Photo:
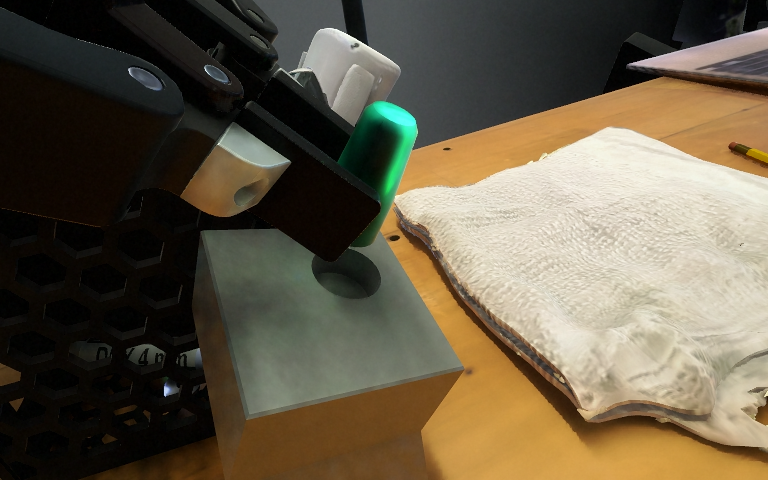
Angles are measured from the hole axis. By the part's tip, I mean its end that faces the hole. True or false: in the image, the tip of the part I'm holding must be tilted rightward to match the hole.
True

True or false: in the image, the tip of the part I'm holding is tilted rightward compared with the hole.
False

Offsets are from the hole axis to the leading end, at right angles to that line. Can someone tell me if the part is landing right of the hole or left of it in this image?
It's landing left of it.

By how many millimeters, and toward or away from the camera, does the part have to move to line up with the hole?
2 mm away from the camera.

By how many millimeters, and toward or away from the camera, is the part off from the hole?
2 mm toward the camera.
